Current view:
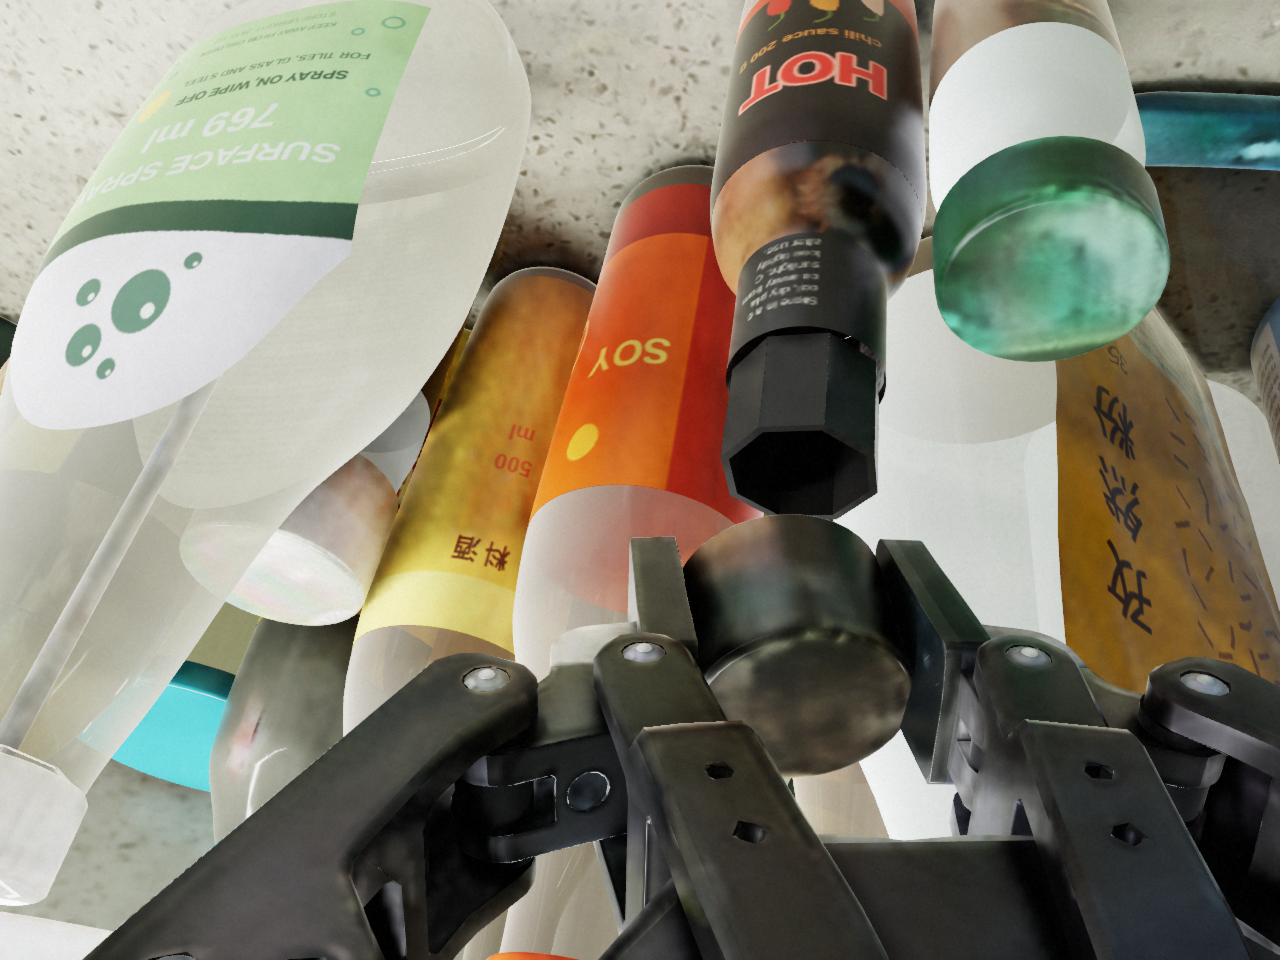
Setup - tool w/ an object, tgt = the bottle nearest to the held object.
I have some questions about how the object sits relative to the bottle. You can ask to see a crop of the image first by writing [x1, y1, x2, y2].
[590, 260, 1120, 790]
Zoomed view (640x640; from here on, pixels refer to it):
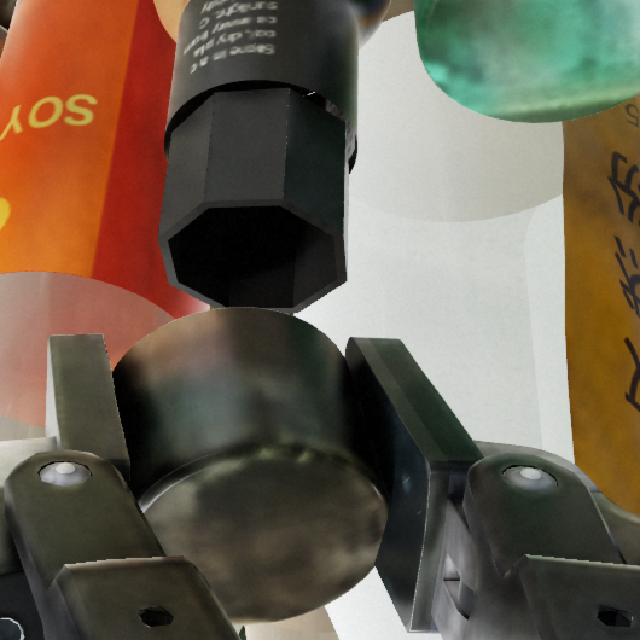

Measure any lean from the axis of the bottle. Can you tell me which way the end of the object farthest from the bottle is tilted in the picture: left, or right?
Right

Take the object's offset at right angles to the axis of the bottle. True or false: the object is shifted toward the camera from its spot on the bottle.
False

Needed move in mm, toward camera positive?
1.3 mm

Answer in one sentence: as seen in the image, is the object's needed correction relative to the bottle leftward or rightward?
Its needed correction is rightward.

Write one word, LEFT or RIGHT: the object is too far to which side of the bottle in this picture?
LEFT

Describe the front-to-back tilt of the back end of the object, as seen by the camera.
Leaning toward the camera

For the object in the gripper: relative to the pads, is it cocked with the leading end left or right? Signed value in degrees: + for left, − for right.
0
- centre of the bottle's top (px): (252, 259)
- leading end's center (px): (226, 400)
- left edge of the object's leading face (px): (100, 405)
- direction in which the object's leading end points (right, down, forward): [-0.03, -0.62, 0.78]
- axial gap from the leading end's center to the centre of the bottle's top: 23.7 mm
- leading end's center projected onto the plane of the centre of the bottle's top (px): (237, 263)
